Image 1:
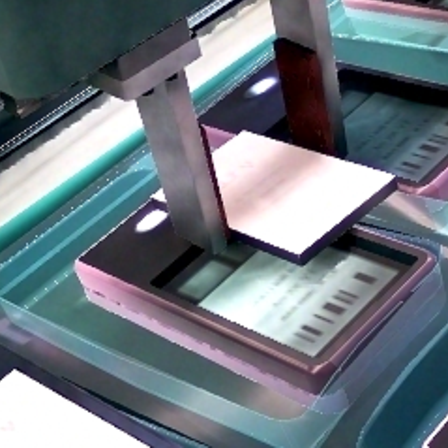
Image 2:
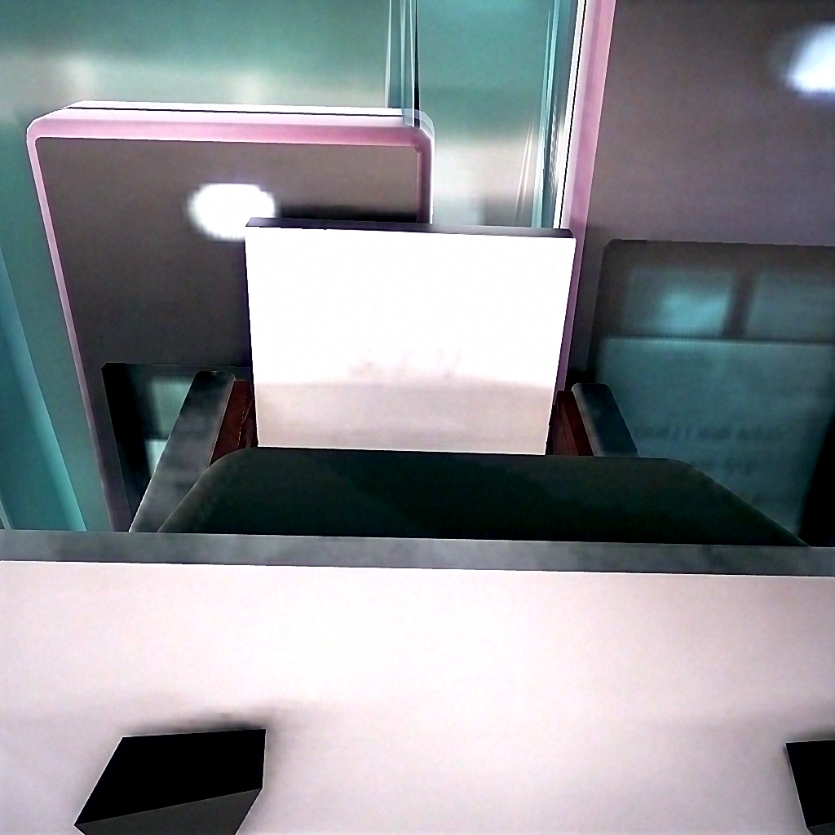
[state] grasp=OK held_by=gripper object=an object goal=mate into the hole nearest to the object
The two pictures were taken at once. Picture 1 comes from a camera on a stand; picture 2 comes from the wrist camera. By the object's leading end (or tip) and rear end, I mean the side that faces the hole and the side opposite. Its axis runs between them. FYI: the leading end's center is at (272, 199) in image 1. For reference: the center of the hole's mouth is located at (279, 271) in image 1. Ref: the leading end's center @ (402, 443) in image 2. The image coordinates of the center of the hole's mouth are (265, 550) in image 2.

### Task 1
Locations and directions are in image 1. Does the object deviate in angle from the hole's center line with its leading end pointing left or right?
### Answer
Left
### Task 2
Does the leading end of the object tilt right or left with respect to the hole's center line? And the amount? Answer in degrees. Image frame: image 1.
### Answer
Left, 2°
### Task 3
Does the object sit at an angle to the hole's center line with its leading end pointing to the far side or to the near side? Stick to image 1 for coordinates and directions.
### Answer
Near side
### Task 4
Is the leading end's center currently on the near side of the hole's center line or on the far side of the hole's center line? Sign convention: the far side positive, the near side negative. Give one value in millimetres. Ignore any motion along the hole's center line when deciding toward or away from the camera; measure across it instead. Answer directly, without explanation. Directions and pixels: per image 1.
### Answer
32.2
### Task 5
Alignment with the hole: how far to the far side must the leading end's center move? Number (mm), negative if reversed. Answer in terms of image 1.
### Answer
-32.2
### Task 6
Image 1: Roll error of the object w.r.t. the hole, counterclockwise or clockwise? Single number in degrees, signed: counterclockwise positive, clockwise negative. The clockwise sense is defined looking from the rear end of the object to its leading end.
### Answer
-1
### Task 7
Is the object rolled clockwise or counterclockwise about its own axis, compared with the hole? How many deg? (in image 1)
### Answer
Clockwise, 1°
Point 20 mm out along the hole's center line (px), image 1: (259, 215)
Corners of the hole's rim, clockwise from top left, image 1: (146, 283), (247, 197), (422, 257), (317, 361)
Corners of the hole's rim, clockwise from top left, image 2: (98, 359), (398, 369), (394, 697), (163, 688)
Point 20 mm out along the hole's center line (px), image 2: (239, 638)
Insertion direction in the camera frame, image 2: [0.03, -0.50, 0.86]
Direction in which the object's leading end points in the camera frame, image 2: [-0.02, -0.49, 0.87]
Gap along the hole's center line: 2.2 mm
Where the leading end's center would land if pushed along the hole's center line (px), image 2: (402, 435)
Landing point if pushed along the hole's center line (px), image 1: (274, 204)
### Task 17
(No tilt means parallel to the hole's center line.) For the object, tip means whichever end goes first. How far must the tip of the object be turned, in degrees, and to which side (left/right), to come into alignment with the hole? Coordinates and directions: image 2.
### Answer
3 degrees, right
